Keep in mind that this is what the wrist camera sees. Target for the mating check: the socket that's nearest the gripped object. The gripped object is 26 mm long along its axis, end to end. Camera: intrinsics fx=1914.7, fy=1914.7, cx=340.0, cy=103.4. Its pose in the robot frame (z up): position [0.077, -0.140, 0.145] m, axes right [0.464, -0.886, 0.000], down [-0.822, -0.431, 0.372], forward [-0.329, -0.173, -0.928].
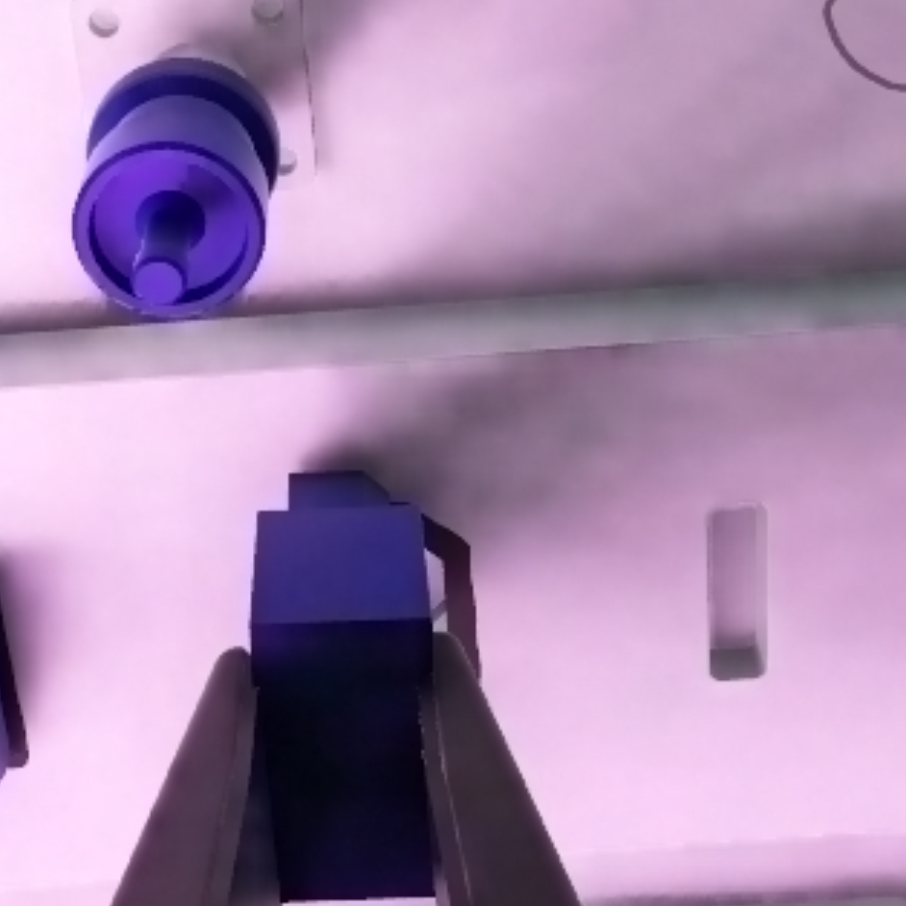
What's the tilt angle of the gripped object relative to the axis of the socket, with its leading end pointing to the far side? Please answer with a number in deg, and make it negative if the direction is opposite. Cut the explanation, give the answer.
6.9

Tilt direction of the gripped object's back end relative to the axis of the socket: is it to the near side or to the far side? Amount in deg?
Near side, 6.9°

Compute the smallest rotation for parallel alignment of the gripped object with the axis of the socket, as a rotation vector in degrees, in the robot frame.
[3, -6, 0]

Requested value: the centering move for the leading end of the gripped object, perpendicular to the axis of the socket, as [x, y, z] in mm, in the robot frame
[-4.5, -6.6, 0.0]

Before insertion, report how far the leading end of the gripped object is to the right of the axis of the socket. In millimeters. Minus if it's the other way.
-3.6

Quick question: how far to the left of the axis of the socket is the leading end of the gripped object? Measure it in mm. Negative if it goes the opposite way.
3.6

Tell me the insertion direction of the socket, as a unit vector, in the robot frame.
[0.00, 0.00, -1.00]

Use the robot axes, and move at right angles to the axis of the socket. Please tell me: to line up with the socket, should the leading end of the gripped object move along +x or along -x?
-x

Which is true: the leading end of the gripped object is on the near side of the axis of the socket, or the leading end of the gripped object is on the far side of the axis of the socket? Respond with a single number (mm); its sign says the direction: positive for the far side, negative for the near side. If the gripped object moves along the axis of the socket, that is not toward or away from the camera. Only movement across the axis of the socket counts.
-7.1
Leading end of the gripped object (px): [342, 566]
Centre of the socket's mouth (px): [388, 623]
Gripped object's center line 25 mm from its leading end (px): [346, 751]
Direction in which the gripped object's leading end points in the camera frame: [-0.01, -0.26, 0.97]
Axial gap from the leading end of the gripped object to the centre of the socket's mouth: 2.1 mm
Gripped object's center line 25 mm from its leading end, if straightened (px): [343, 788]
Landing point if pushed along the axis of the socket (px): [342, 550]
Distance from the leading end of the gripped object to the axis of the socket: 8.0 mm
